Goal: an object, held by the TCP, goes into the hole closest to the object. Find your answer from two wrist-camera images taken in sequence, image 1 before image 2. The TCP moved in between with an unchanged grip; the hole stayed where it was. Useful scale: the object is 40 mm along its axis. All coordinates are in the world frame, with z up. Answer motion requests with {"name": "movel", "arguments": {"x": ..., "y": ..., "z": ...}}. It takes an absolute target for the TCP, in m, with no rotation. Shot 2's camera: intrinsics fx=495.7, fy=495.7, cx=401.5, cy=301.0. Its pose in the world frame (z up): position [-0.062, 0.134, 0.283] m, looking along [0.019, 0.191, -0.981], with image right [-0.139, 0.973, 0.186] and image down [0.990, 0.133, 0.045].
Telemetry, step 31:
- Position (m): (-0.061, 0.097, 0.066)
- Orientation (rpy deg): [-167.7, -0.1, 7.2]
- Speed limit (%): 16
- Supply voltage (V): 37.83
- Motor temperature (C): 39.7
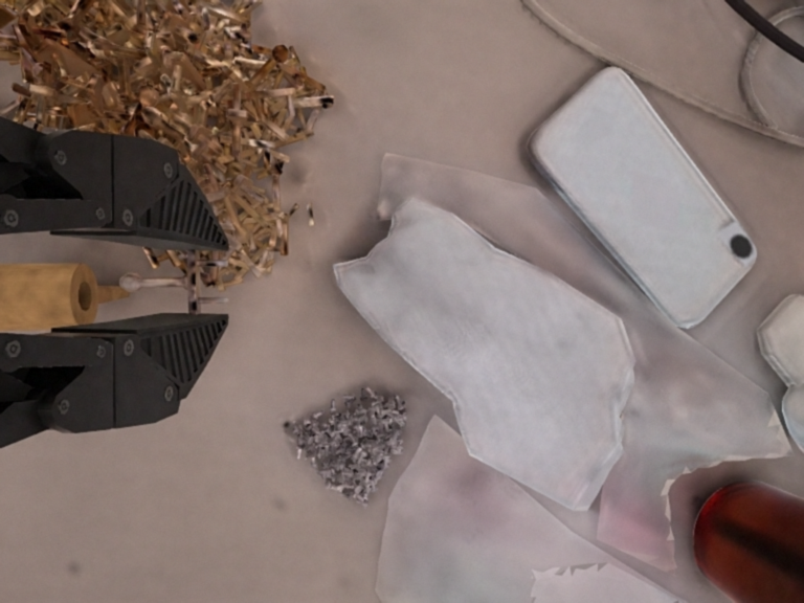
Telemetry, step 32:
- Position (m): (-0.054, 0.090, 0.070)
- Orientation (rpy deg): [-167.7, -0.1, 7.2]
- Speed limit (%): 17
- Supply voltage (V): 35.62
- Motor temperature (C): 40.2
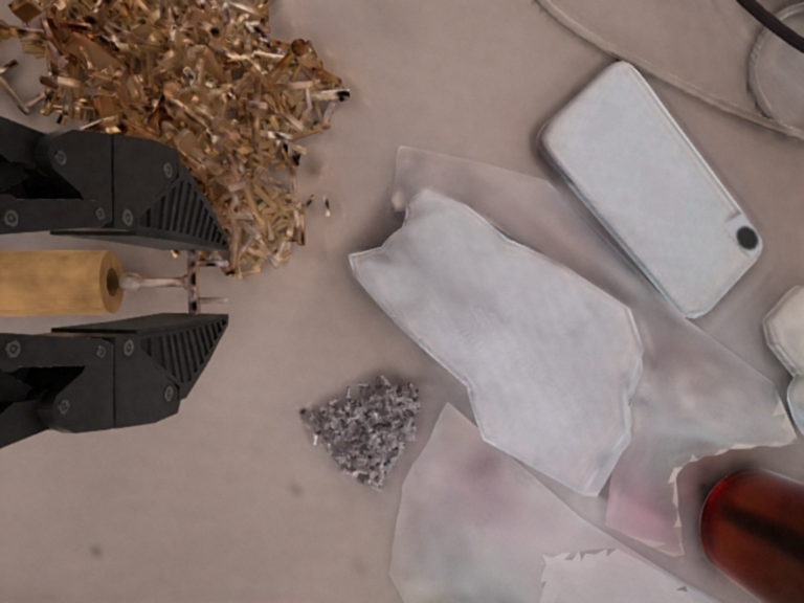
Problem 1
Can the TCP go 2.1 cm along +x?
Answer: {"name": "movel", "arguments": {"x": -0.033, "y": 0.090, "z": 0.070}}
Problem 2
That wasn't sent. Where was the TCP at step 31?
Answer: (-0.061, 0.097, 0.066)
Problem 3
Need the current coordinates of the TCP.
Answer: (-0.054, 0.090, 0.070)
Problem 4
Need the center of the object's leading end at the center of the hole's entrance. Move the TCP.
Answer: {"name": "movel", "arguments": {"x": -0.054, "y": 0.086, "z": 0.068}}
